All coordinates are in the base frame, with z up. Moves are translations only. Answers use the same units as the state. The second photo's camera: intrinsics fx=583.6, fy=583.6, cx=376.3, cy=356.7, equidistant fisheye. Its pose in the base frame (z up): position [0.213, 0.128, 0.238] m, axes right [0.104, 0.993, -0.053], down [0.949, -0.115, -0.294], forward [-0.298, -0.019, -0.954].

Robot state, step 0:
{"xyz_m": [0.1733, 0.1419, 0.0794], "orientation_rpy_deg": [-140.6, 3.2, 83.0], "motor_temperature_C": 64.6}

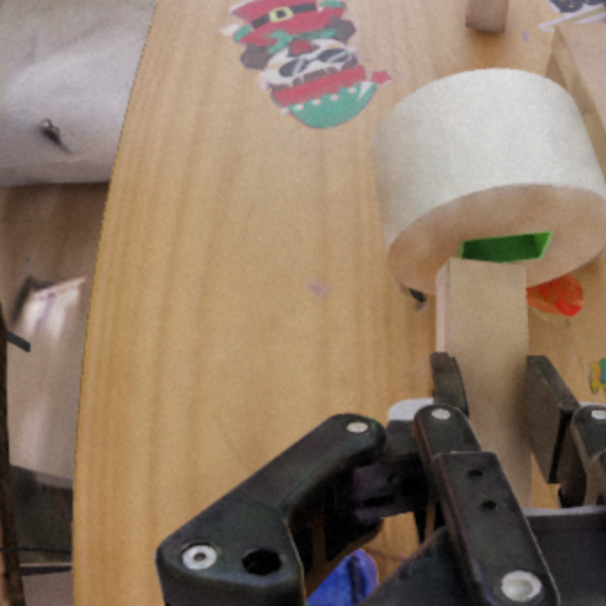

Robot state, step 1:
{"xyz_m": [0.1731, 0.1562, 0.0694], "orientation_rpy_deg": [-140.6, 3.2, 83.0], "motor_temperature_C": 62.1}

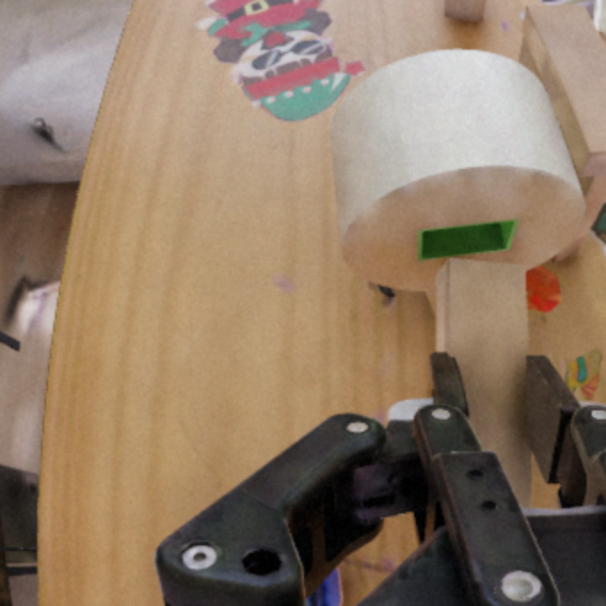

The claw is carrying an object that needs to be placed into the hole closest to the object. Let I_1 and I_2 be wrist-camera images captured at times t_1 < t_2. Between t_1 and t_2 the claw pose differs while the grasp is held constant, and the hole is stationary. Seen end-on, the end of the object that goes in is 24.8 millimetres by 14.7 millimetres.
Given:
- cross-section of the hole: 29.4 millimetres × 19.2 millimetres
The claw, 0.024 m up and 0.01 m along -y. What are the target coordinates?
[0.1731, 0.1462, 0.0934]
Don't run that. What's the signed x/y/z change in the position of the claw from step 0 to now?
[-0.0002, 0.0143, -0.0100]
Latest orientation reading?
[-140.6, 3.2, 83.0]
